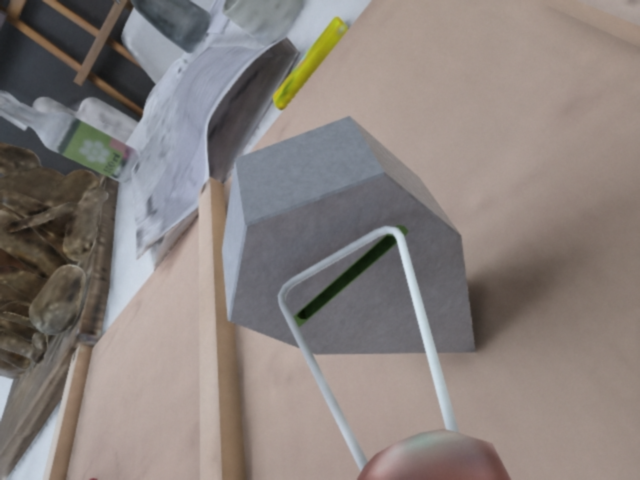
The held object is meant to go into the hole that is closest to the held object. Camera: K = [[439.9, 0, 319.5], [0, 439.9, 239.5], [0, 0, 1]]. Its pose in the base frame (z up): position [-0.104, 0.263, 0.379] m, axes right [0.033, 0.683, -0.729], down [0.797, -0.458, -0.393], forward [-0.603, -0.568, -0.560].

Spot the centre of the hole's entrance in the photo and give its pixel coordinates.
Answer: (344, 280)
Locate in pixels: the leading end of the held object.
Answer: (334, 254)
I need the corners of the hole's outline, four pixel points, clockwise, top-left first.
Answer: (294, 316), (389, 233), (398, 240), (305, 320)
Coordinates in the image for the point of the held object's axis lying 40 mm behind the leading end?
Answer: (388, 403)
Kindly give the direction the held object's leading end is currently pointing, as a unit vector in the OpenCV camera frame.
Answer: [-0.22, -0.63, 0.74]
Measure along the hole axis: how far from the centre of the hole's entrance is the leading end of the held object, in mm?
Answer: 2.8 mm
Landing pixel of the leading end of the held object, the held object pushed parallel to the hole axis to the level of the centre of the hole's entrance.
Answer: (331, 246)
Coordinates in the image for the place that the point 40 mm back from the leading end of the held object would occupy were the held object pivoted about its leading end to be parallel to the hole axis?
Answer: (389, 405)
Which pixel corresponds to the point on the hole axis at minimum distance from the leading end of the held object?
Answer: (347, 287)
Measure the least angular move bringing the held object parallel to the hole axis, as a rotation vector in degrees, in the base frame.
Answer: [0, 1, 0]
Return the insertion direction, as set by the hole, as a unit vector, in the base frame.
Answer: [-0.96, -0.27, 0.00]
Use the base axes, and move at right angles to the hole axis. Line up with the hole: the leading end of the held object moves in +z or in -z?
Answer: -z
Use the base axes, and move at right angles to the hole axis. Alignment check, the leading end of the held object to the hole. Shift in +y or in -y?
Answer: -y
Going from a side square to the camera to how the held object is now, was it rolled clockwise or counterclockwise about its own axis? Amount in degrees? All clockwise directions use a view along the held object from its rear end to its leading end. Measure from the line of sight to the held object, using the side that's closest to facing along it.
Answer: Counterclockwise, 13.5°
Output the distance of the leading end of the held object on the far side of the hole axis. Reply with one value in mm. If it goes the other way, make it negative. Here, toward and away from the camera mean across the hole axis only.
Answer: -13.3
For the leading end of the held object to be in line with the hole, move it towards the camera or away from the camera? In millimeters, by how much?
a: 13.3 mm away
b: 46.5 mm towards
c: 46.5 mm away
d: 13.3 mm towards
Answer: a
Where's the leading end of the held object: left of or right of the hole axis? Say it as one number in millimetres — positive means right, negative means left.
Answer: -0.3
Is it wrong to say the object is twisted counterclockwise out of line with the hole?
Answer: Yes
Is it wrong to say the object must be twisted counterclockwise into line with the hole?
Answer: No
